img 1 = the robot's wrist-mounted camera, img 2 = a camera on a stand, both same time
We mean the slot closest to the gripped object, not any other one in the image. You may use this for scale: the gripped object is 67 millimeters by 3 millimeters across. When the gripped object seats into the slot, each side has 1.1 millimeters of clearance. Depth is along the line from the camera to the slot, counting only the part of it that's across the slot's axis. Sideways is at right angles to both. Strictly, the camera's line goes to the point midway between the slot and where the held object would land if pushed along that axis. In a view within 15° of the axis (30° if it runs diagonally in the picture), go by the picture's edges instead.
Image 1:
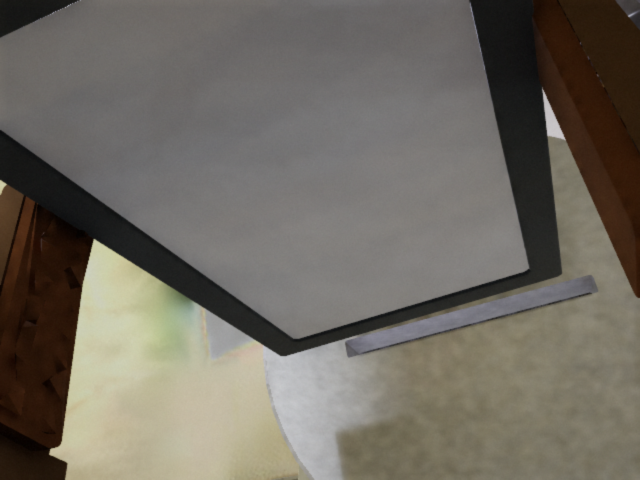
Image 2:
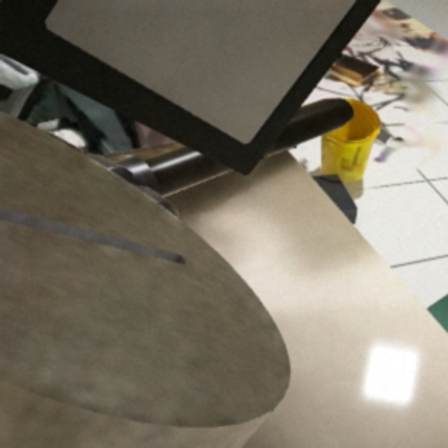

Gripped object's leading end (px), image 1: [413, 312]
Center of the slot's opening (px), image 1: [465, 317]
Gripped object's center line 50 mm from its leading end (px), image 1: [344, 220]
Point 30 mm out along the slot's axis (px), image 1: [445, 278]
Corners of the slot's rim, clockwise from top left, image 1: [344, 340], [592, 274], [598, 291], [347, 358]
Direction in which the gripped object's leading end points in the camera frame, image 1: [0.35, 0.40, 0.85]
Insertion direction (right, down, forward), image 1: [0.34, 0.40, 0.85]
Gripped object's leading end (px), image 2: [144, 124]
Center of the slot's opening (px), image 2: [79, 233]
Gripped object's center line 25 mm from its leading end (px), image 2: [216, 22]
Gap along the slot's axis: 31.8 mm
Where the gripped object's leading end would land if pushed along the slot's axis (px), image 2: [58, 243]
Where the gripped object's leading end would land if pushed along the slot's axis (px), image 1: [439, 349]

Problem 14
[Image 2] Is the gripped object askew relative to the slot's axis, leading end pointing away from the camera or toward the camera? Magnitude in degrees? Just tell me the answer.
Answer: 0°

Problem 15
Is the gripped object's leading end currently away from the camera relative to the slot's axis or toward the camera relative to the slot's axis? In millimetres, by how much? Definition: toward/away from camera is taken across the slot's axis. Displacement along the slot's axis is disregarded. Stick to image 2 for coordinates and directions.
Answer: Toward, 10.9 mm

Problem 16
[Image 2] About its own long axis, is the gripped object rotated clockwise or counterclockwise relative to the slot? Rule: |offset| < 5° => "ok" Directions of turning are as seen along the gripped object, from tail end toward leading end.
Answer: ok

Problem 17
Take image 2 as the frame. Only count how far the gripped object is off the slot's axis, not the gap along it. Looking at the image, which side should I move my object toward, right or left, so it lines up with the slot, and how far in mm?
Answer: Right, 2.2 mm

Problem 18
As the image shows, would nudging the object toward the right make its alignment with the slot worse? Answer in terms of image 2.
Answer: No
